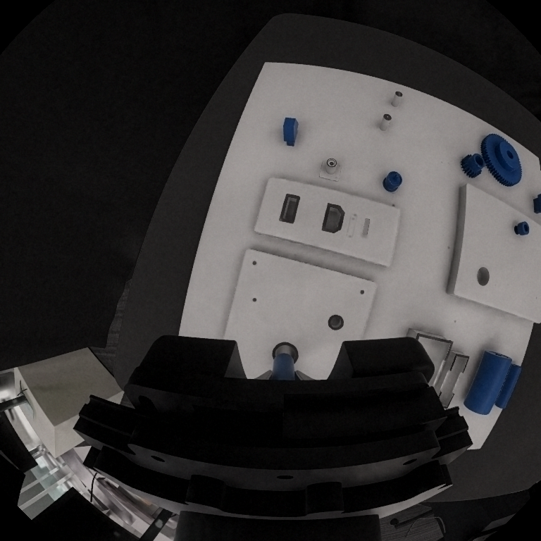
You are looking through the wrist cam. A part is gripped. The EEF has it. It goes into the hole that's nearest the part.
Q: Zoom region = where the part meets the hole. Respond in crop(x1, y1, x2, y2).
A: crop(240, 320, 340, 420)
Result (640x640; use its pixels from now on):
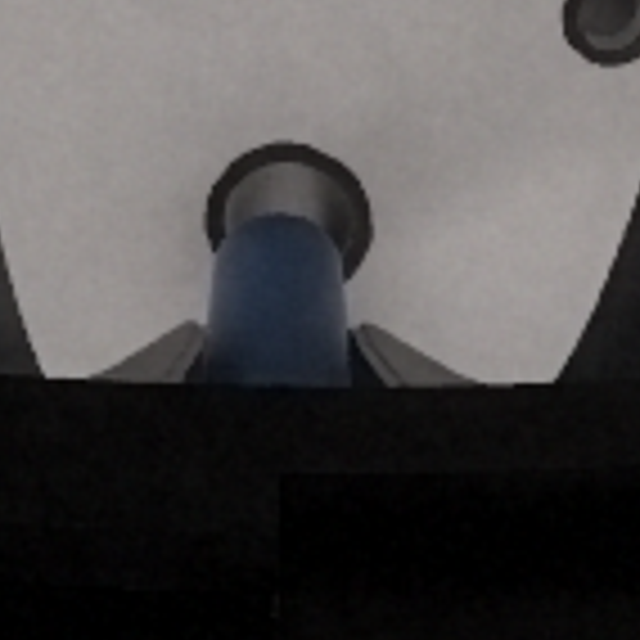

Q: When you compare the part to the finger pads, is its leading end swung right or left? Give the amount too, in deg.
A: 0 degrees

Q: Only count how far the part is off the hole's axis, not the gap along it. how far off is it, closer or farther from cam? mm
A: farther, 3.4 mm

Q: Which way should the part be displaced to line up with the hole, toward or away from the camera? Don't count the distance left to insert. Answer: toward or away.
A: toward

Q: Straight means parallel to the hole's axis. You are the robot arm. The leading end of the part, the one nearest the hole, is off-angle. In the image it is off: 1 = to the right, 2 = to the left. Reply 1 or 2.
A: 2

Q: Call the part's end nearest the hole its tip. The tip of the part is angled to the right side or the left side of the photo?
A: It is angled to the left side.
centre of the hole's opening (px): [288, 224]
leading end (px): [277, 271]
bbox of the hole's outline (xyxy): [223, 162, 354, 284]
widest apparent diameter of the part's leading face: 130 px
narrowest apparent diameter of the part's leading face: 117 px
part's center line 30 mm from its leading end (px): [277, 372]
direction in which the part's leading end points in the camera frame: [0.05, 0.01, 1.00]
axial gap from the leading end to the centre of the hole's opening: 8.6 mm
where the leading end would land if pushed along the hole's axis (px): [285, 249]
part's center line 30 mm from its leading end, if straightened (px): [243, 366]
